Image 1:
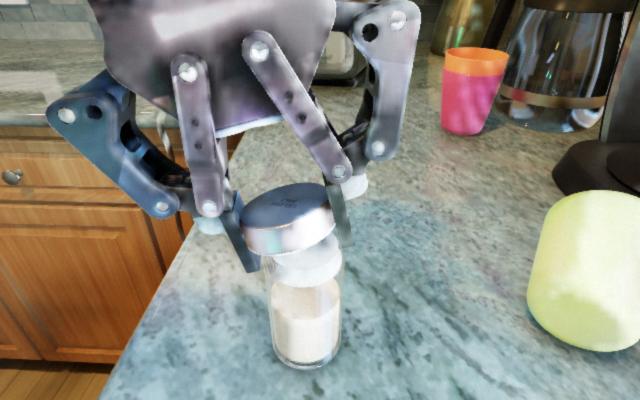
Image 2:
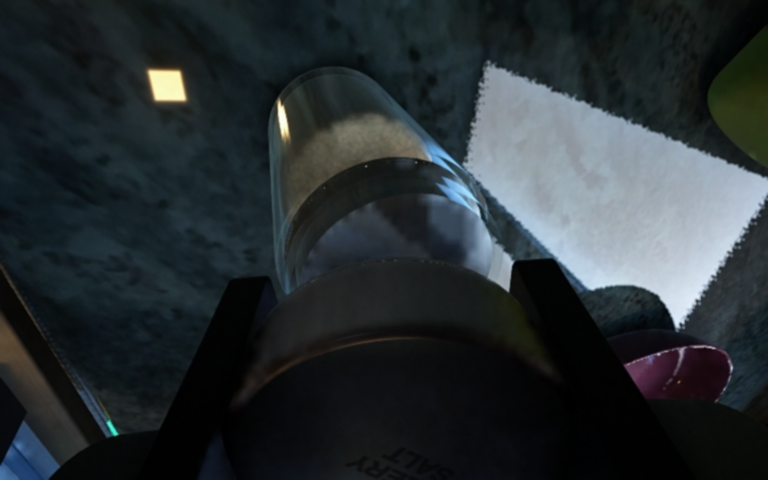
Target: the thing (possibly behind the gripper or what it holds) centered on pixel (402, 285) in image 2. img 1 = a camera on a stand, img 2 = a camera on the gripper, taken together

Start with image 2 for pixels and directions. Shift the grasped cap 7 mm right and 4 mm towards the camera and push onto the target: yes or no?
No. Tilt the grasped cap's back end 11 degrees right and 11 degrees away from the camera, pivoting on its leading end. Then make that move, and guide it straight on.
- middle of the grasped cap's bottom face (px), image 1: (291, 228)
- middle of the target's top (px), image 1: (303, 243)
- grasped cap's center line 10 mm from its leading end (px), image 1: (285, 211)
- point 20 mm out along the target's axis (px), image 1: (302, 212)
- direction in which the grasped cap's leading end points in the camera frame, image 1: [0.23, 0.87, 0.43]
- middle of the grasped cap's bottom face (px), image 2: (395, 378)
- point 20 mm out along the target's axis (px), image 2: (442, 377)
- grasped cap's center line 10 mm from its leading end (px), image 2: (398, 435)
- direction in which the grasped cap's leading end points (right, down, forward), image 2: [-0.02, -0.47, 0.88]
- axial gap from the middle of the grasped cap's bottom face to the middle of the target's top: 14 mm
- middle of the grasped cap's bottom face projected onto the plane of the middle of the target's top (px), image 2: (374, 314)
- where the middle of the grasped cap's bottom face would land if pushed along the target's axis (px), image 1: (292, 250)
